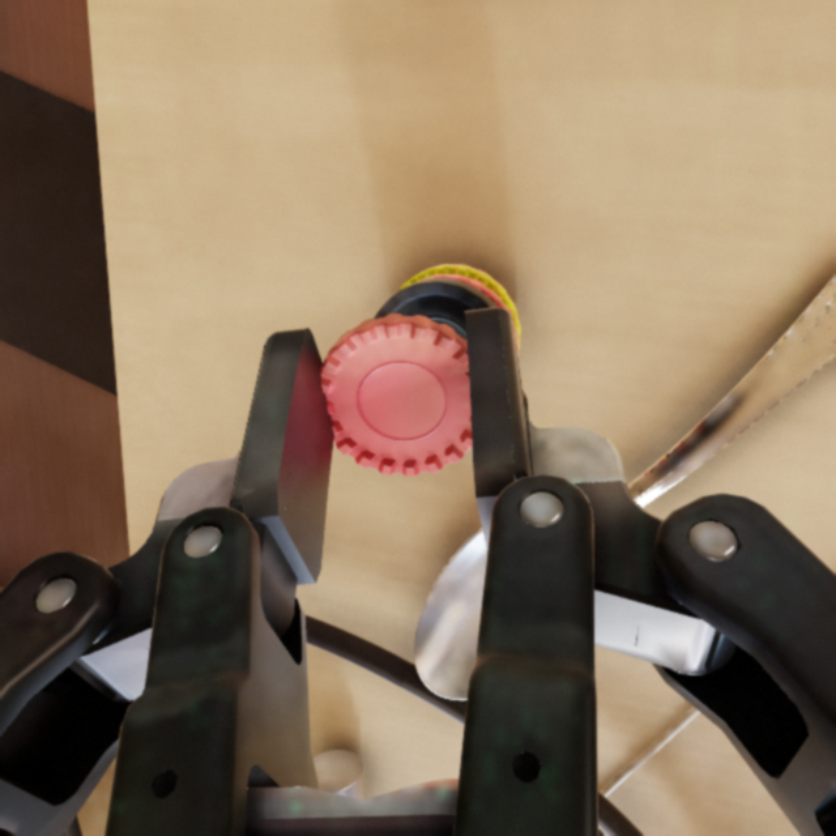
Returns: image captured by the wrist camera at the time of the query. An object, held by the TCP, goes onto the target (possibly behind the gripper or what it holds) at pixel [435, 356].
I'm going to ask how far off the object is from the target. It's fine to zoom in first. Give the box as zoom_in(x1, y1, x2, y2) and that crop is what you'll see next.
zoom_in(230, 180, 600, 550)
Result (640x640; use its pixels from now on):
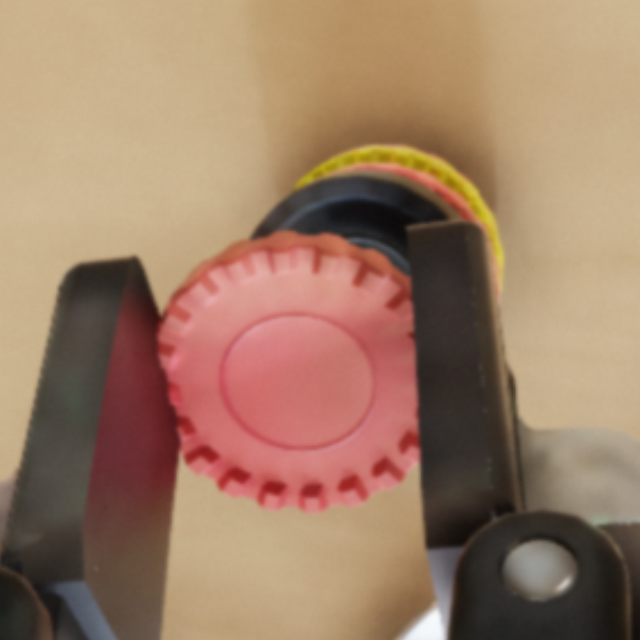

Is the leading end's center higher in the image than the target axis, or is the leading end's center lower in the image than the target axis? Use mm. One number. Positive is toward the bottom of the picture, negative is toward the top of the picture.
1.5

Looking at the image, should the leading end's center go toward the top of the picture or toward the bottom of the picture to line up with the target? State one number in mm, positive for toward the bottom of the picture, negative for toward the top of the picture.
-1.5

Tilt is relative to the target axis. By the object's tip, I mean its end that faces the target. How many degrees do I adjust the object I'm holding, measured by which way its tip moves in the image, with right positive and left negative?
11°

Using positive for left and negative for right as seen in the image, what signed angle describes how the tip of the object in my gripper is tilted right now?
11°

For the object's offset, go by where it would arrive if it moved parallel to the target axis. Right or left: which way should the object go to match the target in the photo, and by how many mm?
Right, 1.1 mm

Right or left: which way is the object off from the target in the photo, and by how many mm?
Left, 1.1 mm

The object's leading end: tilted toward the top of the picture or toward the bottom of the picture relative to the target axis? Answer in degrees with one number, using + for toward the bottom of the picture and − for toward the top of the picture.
-11

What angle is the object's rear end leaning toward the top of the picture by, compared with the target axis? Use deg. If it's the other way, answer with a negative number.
-11

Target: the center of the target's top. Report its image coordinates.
[355, 305]

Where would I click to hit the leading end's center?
[301, 366]

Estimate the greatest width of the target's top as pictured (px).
259 px

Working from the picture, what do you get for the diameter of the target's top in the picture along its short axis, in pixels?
244 px

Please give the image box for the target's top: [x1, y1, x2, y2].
[233, 175, 484, 426]

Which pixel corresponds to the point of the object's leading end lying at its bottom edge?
[304, 489]

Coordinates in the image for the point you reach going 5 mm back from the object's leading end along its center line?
[298, 389]

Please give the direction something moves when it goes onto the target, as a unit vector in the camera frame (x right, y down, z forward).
[0.24, -0.32, 0.91]

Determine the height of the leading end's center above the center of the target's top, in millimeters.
21.7 mm

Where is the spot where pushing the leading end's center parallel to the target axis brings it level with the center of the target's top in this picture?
[347, 316]

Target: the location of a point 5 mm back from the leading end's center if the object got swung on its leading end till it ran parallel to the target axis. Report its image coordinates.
[289, 380]

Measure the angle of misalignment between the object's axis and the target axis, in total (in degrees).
15°
